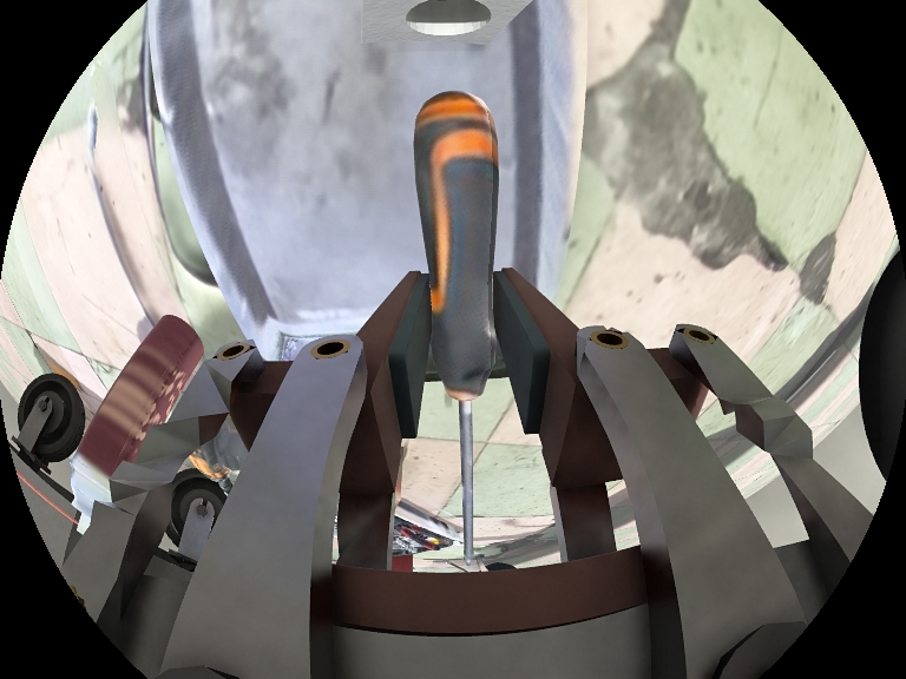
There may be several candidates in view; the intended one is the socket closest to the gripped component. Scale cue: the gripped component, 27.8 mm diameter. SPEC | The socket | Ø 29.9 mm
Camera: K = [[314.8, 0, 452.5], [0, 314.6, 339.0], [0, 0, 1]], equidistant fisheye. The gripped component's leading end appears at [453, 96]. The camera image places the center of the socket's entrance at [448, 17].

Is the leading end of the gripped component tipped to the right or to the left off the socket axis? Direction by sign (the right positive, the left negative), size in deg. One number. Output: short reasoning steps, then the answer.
Leading end at [453, 96]
50 mm back along its center line: [459, 233]
If it were straight, that would be at [461, 232]
The difference has a component of 1.4 px to the left
At about 2.91 px/mm, that's 1.4 / 2.91 = 0.5 mm
Its back end leans asin(0.5 / 50) = 1° that way, so its leading end points to the right
=> 1
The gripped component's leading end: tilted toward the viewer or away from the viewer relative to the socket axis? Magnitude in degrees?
8 deg away
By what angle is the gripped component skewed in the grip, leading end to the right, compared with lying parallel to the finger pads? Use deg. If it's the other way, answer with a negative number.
0
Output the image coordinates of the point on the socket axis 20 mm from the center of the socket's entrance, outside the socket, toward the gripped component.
[451, 61]
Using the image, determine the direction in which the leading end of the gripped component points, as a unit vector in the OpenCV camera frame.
[-0.04, -0.95, -0.32]
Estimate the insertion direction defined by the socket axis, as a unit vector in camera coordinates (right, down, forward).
[-0.06, -0.89, -0.45]
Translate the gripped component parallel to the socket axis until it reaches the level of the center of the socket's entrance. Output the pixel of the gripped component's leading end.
[447, 18]
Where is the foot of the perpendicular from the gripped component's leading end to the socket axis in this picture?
[454, 95]
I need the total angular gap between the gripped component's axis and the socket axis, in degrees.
8
